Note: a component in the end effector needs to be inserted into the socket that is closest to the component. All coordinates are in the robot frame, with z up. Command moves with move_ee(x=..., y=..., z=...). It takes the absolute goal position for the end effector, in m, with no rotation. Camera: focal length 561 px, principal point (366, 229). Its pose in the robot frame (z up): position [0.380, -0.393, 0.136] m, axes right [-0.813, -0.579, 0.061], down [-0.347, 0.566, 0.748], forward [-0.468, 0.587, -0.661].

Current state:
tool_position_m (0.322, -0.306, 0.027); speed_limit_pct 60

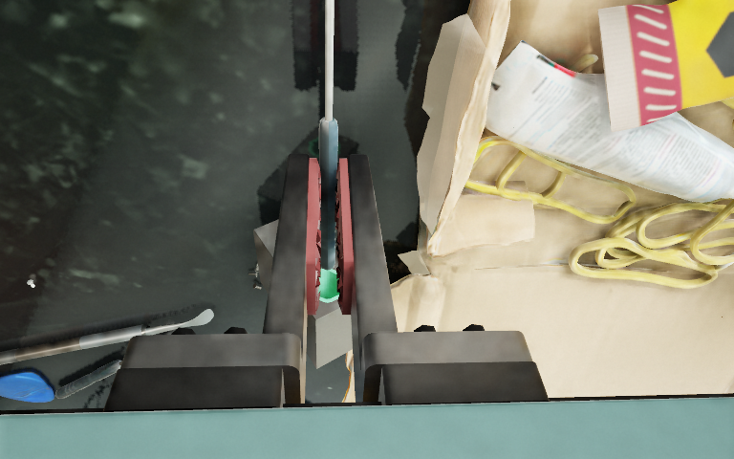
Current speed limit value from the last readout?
60%
